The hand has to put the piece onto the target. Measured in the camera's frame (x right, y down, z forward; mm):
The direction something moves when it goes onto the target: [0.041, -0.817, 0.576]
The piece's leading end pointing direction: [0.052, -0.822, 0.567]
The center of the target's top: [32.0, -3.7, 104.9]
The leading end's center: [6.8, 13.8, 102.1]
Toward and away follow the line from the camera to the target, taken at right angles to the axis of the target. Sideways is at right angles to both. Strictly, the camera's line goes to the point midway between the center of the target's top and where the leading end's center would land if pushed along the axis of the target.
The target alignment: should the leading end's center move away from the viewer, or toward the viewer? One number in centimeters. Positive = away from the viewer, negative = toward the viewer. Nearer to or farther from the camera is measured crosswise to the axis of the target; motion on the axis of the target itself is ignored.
-0.30
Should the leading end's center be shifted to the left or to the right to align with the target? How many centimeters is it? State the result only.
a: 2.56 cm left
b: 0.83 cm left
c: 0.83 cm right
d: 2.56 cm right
d
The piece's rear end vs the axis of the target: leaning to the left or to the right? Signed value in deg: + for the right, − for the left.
-1
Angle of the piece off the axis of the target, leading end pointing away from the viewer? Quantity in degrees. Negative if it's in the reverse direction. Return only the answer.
0
